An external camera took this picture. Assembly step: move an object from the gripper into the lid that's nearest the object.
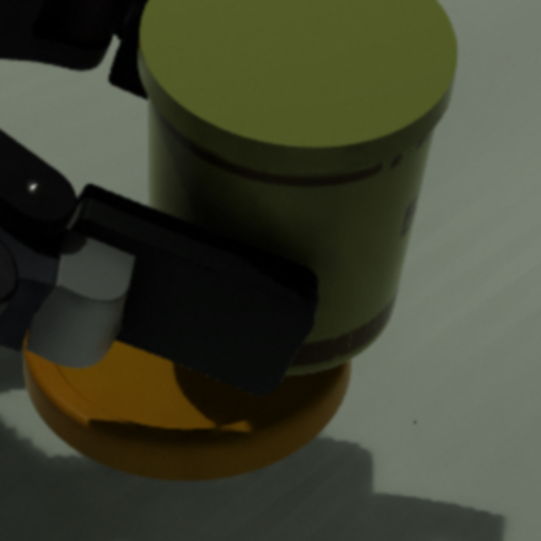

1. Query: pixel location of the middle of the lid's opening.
(187, 328)
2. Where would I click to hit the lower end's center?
(272, 294)
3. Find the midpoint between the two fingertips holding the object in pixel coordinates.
(337, 234)
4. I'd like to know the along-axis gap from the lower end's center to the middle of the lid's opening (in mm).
7
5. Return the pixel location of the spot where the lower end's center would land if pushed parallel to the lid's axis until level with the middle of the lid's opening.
(271, 326)
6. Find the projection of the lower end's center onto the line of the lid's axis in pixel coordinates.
(186, 296)
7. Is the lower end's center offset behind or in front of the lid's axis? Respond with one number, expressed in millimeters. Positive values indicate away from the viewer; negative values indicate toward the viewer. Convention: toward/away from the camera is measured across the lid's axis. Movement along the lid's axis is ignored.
0
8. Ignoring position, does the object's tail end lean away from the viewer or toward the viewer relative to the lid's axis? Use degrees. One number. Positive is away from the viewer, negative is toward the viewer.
0.9
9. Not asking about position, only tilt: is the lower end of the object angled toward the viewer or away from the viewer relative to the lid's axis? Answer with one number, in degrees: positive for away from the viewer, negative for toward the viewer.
-0.9
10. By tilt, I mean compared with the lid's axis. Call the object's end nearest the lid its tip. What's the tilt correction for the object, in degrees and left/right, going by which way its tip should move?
3.9° right
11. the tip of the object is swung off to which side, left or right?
left
